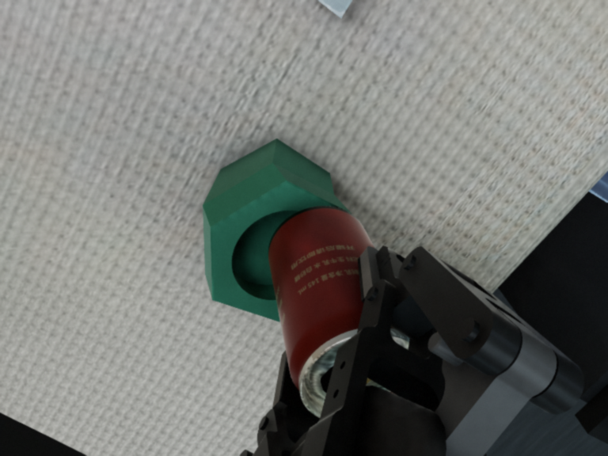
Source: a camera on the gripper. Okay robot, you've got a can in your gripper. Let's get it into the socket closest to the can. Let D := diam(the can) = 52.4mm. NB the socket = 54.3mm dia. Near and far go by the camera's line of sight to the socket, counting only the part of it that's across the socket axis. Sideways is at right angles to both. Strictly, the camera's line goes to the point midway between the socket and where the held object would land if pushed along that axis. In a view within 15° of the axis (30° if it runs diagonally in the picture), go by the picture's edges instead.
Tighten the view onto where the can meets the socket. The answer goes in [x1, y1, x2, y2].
[160, 140, 430, 410]
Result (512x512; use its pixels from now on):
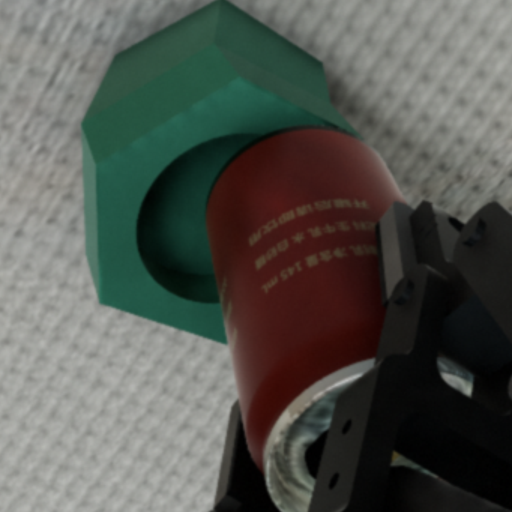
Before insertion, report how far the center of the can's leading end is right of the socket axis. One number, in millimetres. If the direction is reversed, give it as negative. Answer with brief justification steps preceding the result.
Leading end at (299,207), socket at (233,222)
Gap along the axis ≈ 6.1 mm
Pushed straight in, it lands at (292,196)
Its miss has a component of 63.4 px right
Scale that way ≈ 3.6 px/mm
Offset = 63.4 / 3.6 = 17.6 mm
So: 17.6
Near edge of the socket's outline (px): (186,151)
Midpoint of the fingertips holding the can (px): (347,334)
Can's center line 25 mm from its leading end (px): (319,262)
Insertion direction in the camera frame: [-0.32, -0.45, 0.83]
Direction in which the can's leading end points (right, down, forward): [-0.17, -0.52, 0.84]
